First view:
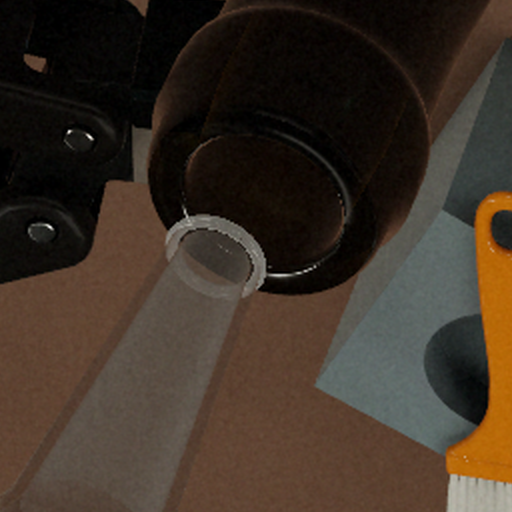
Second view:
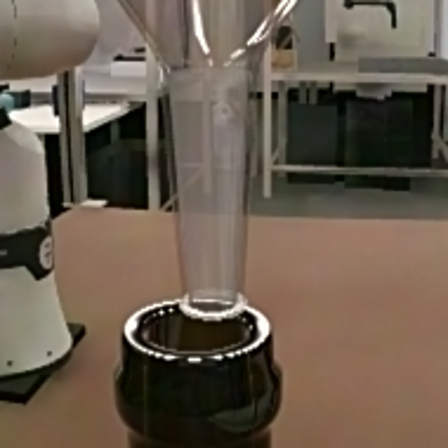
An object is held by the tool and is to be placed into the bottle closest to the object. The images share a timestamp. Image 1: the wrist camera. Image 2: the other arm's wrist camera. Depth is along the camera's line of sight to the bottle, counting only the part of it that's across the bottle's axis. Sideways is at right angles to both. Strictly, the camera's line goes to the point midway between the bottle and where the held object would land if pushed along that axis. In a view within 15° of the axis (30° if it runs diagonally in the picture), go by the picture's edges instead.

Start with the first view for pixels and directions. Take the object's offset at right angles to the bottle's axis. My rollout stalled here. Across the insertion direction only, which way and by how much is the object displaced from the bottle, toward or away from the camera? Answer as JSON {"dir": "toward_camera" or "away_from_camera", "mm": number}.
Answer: {"dir": "away_from_camera", "mm": 4.4}
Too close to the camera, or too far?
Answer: Too far.
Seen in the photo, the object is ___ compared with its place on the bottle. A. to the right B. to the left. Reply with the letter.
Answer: B
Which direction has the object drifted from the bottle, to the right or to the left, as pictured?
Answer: It has drifted to the left.
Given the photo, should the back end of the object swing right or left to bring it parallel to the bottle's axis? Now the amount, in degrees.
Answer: 1° right
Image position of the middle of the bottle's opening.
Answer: [260, 207]
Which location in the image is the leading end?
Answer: [218, 253]
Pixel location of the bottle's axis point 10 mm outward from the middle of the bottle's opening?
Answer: [234, 263]
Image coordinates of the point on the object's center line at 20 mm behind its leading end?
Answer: [159, 371]
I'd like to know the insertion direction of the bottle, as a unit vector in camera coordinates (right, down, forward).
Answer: [0.25, -0.75, 0.62]
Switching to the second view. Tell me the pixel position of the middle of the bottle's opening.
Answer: [196, 327]
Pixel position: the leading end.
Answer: [213, 308]
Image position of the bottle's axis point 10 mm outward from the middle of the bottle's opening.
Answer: [195, 278]
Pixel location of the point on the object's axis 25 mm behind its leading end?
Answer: [210, 174]
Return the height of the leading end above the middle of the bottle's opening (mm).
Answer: 5.5
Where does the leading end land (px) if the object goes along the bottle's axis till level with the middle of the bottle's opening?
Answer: [213, 335]
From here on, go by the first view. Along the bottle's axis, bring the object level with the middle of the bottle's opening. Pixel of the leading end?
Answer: [232, 222]
